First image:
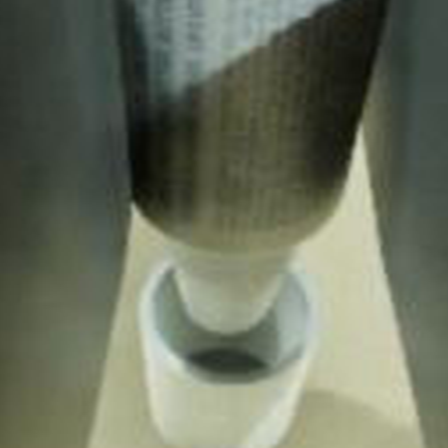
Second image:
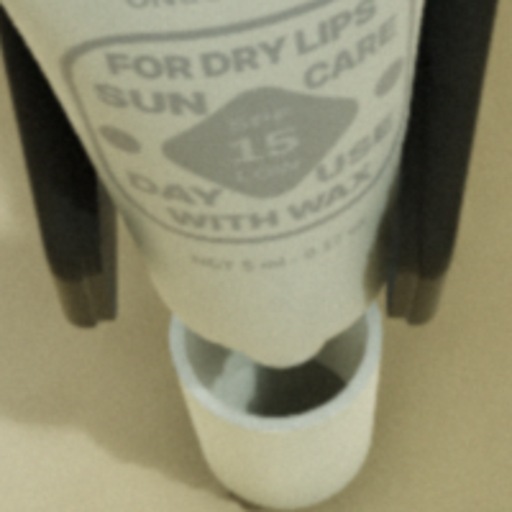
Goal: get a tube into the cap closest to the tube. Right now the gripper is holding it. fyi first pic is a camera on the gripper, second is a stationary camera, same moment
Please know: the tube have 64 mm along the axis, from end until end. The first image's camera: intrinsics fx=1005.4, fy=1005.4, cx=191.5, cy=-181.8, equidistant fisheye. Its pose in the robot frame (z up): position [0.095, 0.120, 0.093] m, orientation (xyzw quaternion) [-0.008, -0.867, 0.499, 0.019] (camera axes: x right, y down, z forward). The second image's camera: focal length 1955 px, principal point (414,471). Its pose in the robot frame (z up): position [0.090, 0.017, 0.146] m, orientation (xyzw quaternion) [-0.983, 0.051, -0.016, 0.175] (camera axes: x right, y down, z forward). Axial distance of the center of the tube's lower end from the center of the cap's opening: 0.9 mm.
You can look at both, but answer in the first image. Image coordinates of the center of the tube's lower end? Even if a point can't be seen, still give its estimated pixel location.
(225,303)
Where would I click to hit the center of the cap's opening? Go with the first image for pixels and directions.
(230,307)
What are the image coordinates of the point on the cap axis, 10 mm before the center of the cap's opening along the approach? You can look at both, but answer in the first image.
(237,239)
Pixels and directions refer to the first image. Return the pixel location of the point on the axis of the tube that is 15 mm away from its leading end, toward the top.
(237,182)
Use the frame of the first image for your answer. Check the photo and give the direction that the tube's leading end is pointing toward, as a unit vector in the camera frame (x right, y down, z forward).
[-0.03, 0.90, 0.44]
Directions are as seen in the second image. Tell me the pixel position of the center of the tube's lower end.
(281,324)
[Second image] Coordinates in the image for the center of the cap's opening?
(276,332)
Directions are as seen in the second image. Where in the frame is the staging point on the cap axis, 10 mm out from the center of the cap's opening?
(268,269)
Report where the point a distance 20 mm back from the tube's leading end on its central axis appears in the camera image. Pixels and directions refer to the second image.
(264,209)
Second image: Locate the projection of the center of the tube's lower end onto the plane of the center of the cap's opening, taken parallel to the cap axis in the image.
(282,329)
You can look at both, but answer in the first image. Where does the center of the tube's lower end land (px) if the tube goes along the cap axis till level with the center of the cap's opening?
(225,309)
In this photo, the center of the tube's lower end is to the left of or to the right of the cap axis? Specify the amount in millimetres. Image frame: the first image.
left, 0.4 mm
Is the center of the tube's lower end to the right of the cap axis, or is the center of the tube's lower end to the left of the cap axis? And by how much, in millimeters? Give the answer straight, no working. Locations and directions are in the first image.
left, 0.4 mm
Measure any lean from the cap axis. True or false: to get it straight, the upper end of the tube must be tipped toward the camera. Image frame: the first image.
True
